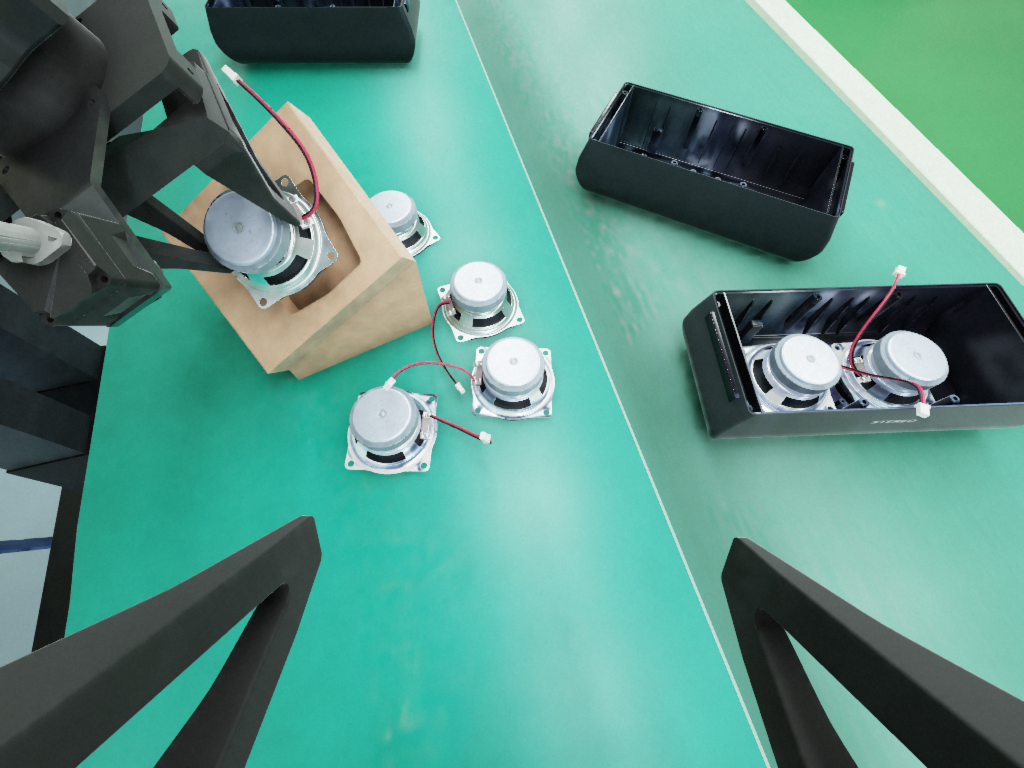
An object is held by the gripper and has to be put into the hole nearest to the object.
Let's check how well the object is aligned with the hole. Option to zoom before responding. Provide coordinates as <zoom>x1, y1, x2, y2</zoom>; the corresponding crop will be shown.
<zoom>130, 140, 400, 410</zoom>
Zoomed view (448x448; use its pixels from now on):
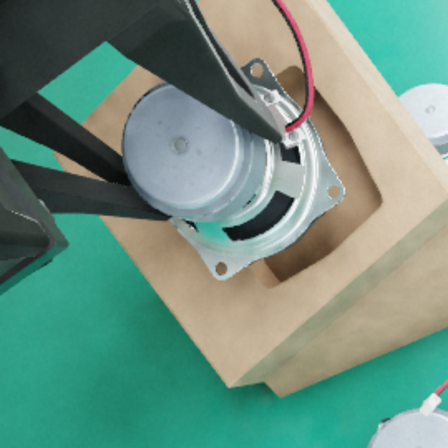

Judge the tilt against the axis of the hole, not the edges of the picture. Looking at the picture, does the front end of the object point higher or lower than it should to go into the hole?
lower

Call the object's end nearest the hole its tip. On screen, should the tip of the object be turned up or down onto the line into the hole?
up

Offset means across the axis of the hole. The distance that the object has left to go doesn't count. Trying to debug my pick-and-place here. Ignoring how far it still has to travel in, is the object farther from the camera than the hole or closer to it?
Farther

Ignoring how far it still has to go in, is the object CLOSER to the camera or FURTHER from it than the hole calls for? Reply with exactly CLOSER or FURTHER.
FURTHER

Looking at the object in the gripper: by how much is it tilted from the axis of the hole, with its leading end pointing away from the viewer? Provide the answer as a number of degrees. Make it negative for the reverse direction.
4

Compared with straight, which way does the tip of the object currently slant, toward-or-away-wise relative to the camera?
Away from the camera
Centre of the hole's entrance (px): (281, 179)
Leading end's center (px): (244, 172)
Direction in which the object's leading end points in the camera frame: [0.07, -0.06, 1.00]
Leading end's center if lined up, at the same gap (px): (252, 172)
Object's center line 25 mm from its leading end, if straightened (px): (195, 160)
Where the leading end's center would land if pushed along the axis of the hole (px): (273, 180)
